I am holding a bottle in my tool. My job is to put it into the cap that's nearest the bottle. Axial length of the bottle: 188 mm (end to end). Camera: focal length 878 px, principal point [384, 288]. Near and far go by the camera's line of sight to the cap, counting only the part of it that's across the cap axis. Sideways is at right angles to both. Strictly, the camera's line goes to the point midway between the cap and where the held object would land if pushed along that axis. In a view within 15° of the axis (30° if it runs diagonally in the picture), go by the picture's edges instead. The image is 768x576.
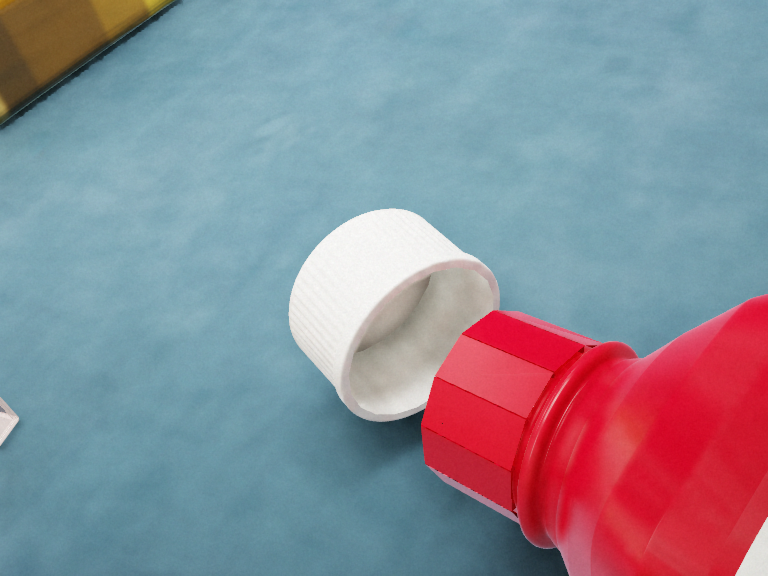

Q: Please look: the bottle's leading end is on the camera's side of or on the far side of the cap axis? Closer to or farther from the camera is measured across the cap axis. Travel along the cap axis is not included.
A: Camera's side

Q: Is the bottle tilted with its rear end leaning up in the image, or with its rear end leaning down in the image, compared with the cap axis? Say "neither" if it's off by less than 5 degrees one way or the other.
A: Up

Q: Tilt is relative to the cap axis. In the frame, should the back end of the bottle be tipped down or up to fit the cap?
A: down
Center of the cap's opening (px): [424, 343]
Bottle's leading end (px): [481, 396]
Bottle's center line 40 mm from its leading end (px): [690, 492]
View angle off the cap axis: 55 degrees
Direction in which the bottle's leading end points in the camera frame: [-0.72, -0.29, 0.63]
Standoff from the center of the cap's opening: 18.1 mm
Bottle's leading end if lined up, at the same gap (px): [483, 400]
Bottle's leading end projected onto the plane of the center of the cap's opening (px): [422, 339]
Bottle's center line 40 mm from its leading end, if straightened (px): [648, 557]
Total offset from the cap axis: 1.6 mm
